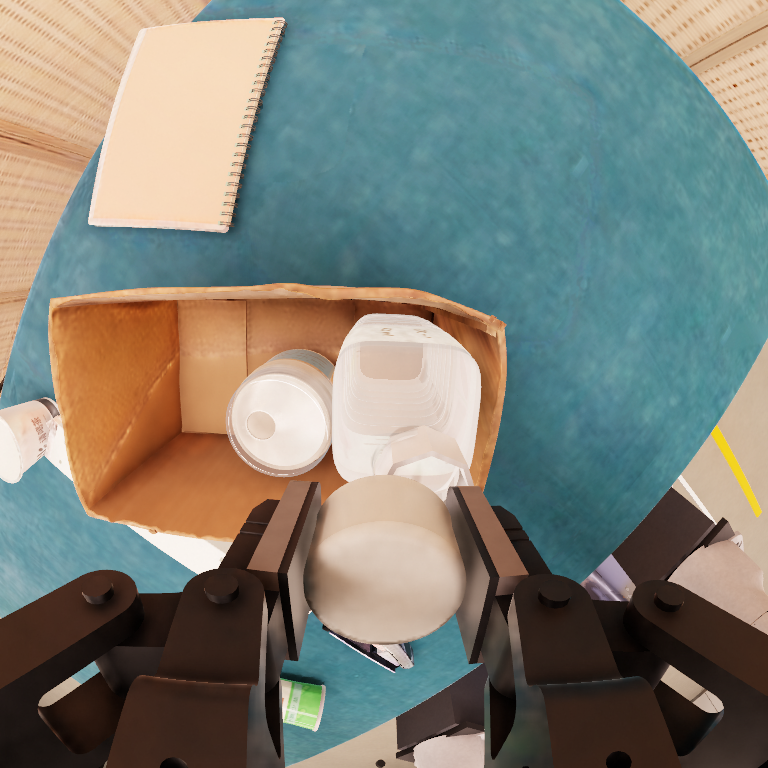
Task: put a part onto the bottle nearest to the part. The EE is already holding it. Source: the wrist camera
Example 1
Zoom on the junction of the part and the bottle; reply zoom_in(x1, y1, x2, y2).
zoom_in(220, 410, 540, 730)
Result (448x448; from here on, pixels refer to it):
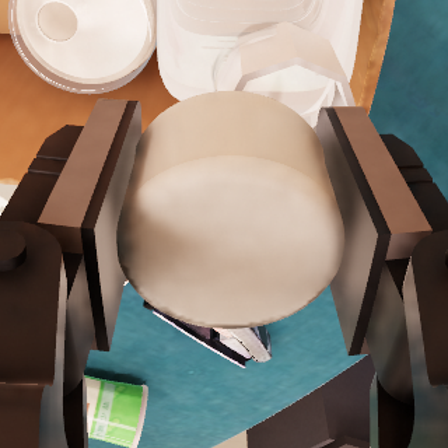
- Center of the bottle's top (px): (290, 123)
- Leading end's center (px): (229, 176)
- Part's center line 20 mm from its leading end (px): (230, 255)
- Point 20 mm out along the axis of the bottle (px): (304, 189)
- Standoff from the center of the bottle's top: 11.8 mm
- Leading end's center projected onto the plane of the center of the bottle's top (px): (228, 139)
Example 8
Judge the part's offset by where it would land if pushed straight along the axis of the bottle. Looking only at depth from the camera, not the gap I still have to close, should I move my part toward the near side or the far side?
Toward the near side.
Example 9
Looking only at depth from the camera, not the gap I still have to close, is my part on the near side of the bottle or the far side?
It's on the far side.
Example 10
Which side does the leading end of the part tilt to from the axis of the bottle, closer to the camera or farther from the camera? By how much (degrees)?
Farther, 3 degrees
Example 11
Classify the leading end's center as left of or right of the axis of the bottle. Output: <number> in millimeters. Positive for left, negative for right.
11.6
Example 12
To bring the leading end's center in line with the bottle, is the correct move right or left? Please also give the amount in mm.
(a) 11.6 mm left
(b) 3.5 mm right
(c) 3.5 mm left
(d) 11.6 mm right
d
